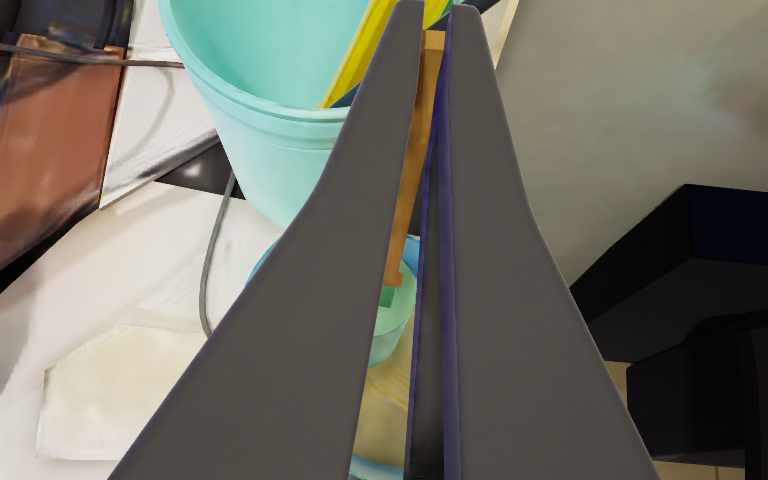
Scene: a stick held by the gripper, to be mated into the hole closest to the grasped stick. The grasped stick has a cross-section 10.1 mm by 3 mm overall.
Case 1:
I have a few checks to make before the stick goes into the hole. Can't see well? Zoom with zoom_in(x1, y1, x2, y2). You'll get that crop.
zoom_in(320, 180, 490, 350)
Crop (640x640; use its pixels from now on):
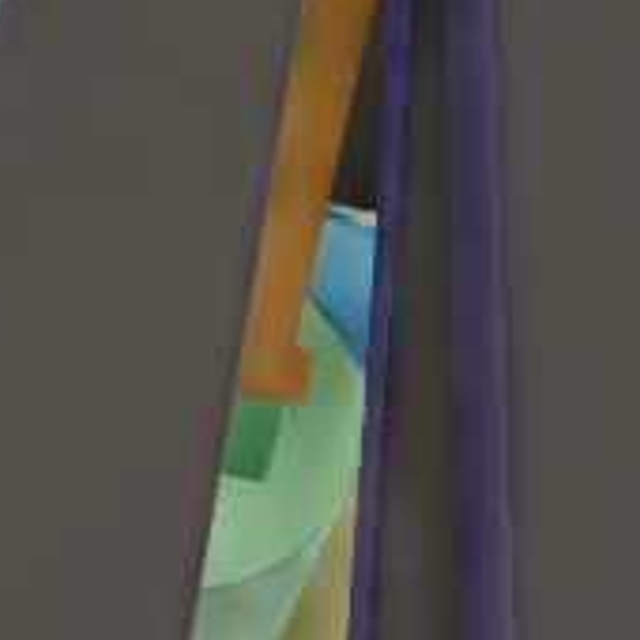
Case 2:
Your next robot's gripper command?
Twist the stick 9 degrees clockwise, as seen from its rear end. Move the stick 4 mm left and 2 mm closer to the camera. Then guide it straight in.
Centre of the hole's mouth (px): x=186, y=416
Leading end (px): x=244, y=379
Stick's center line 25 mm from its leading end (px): x=262, y=273
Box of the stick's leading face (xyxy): [178, 356, 310, 403]
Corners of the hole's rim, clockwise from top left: x=104, y=347, x=289, y=390, x=269, y=485, x=81, y=441
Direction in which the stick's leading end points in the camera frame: [-0.05, 0.34, 0.94]
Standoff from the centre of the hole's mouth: 6 mm
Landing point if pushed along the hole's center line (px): x=238, y=401
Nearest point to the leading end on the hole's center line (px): x=190, y=394
